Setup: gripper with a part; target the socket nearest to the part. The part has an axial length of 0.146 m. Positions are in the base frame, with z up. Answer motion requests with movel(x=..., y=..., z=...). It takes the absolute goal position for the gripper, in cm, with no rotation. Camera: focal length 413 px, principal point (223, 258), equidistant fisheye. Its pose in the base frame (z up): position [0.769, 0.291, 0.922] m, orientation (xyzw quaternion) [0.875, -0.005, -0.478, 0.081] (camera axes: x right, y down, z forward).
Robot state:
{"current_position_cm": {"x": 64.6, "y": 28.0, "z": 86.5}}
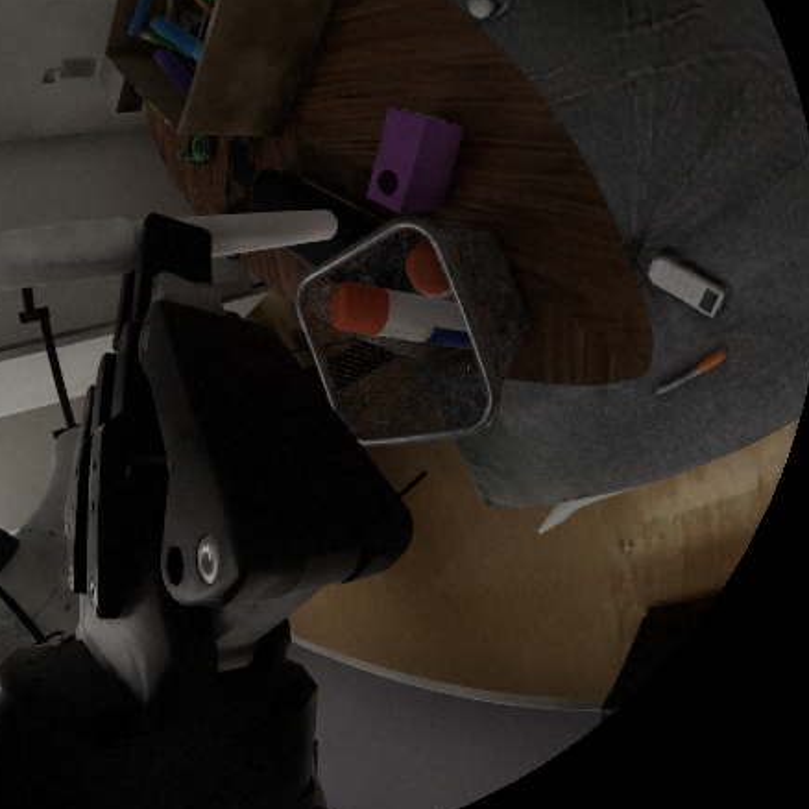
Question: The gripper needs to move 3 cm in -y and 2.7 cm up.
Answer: movel(x=64.6, y=25.0, z=89.2)
